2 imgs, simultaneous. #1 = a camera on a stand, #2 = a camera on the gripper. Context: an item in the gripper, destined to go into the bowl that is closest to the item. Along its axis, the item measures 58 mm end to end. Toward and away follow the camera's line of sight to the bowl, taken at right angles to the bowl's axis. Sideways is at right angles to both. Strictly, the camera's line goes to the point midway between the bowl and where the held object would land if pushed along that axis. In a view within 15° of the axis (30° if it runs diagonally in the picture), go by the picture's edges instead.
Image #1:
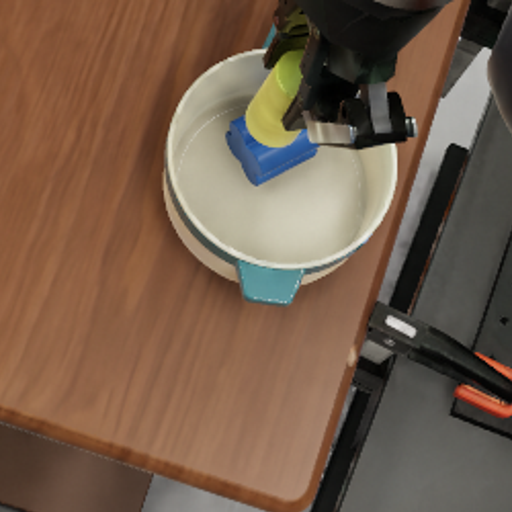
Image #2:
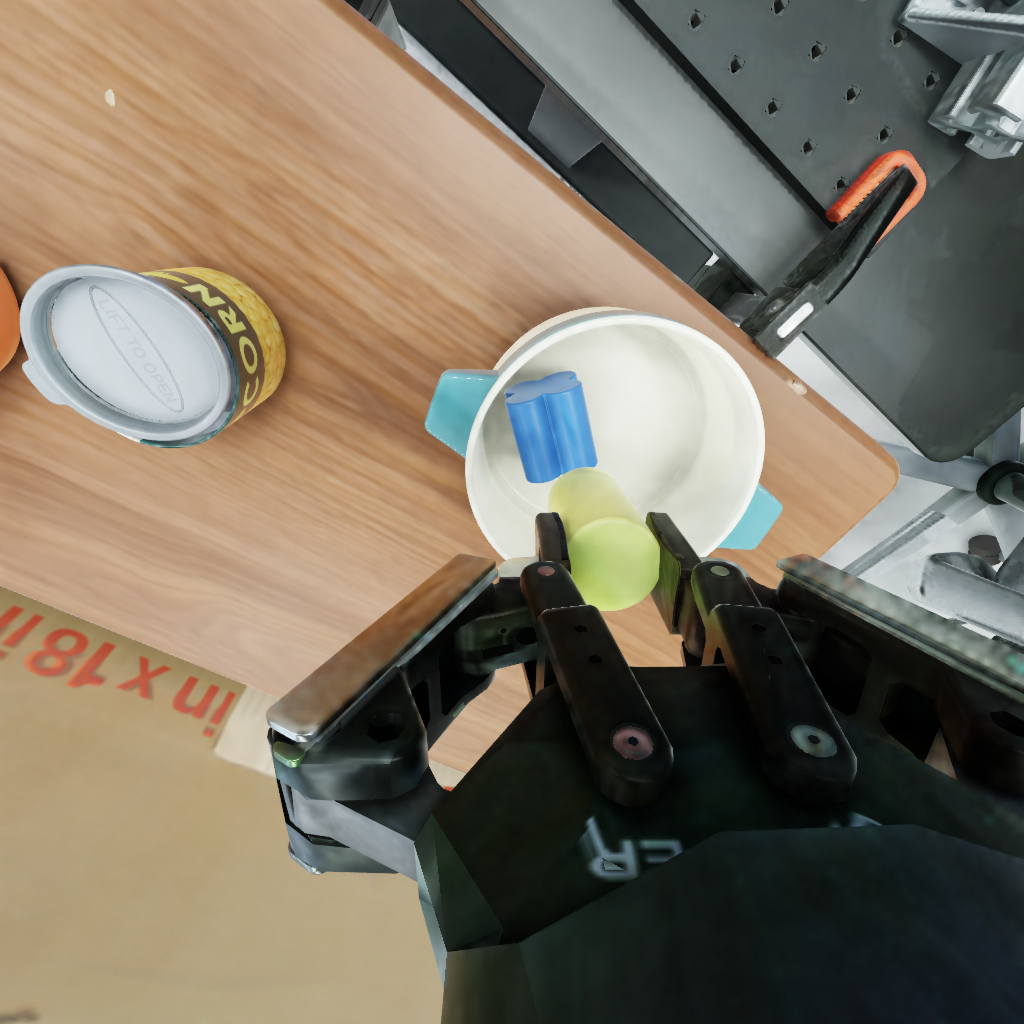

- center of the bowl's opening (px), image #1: (284, 156)
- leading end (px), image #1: (272, 121)
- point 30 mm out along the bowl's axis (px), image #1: (293, 137)
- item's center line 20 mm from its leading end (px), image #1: (283, 106)
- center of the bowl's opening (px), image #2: (615, 473)
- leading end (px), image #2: (585, 503)
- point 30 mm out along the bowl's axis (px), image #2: (631, 506)
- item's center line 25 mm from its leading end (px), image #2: (594, 526)
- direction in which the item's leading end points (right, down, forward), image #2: [0.00, -0.33, 0.94]
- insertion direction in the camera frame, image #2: [-0.04, -0.46, 0.88]
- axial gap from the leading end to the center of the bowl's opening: 17 mm
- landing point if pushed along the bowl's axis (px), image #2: (578, 485)
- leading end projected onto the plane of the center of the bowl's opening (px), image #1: (267, 132)
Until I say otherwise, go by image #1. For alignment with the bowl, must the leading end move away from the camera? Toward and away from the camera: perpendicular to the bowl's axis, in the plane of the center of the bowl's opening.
no
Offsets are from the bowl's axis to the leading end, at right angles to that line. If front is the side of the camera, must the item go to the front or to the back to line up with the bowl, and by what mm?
To the front, 8 mm.
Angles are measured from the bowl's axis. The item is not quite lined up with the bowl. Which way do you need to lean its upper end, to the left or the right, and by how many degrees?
To the left, 5°
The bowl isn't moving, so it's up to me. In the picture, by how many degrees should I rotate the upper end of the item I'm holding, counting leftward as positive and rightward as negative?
5°
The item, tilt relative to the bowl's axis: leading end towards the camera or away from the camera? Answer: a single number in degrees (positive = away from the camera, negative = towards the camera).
-7
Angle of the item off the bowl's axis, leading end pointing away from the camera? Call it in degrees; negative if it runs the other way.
-7
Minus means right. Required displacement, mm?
-14 mm
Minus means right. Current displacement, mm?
14 mm
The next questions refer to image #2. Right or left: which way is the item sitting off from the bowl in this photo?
left
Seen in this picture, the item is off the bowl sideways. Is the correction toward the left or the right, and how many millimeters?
Toward the right, 16 mm
